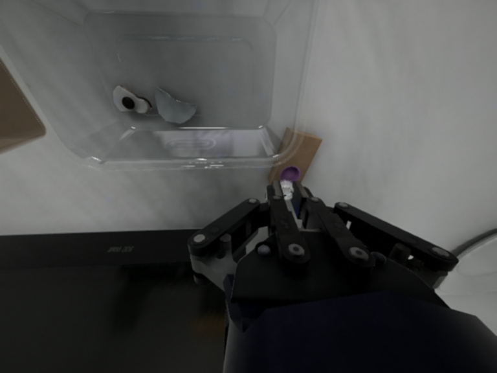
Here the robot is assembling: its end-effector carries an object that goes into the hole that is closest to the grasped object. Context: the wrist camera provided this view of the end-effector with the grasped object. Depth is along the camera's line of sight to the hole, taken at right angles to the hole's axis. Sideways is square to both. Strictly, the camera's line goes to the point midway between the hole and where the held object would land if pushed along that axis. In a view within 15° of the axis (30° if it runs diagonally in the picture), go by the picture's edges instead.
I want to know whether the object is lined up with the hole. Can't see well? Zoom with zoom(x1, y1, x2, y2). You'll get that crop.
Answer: zoom(220, 130, 320, 230)
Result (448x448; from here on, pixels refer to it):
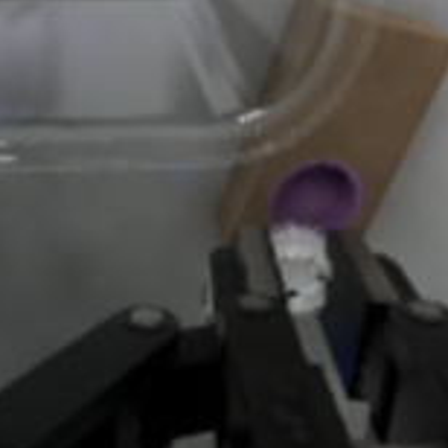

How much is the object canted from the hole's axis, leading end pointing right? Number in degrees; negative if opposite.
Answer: +12

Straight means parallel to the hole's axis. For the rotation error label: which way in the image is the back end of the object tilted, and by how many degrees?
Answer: Left, 12°
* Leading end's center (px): (293, 254)
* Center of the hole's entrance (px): (313, 203)
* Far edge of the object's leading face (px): (310, 284)
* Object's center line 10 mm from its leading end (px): (295, 280)
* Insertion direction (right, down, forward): [-0.07, -0.53, 0.84]
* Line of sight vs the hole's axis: 34 degrees
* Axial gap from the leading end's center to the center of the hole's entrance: 16 mm
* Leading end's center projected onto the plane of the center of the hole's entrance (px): (277, 221)
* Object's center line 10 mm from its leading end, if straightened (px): (305, 278)
